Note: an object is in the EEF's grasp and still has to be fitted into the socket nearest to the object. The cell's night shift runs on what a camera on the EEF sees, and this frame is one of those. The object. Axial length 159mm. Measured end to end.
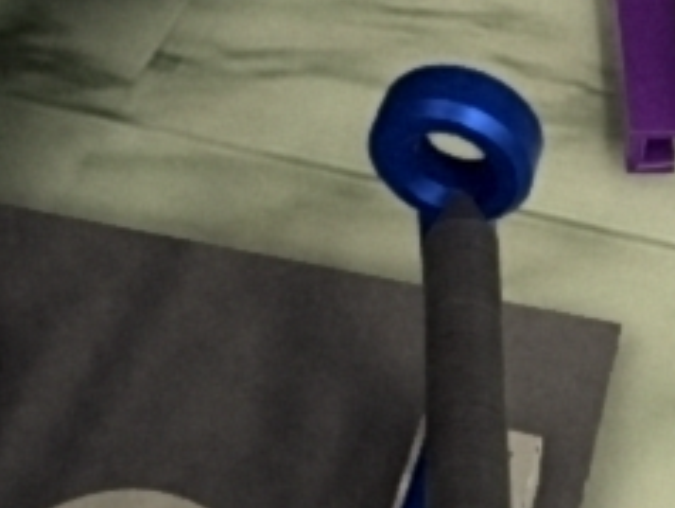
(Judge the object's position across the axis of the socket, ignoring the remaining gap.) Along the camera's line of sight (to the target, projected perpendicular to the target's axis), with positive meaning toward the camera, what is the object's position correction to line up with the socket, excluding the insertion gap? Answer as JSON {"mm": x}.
{"mm": 3.4}

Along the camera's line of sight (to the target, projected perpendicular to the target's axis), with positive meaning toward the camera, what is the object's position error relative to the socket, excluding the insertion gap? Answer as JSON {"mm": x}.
{"mm": -3.4}

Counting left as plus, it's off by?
-3.7 mm

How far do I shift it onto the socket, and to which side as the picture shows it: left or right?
3.7 mm to the left

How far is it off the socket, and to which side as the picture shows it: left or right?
3.7 mm to the right

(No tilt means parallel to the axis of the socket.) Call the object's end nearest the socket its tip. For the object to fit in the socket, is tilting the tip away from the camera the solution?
No

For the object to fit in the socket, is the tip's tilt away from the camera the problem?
Yes

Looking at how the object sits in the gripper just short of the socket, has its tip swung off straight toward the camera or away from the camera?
Its tip has swung 6° away from the camera.

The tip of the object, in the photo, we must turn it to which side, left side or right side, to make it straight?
right

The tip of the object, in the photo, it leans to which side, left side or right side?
left

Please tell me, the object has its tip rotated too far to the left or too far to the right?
Too far to the left.
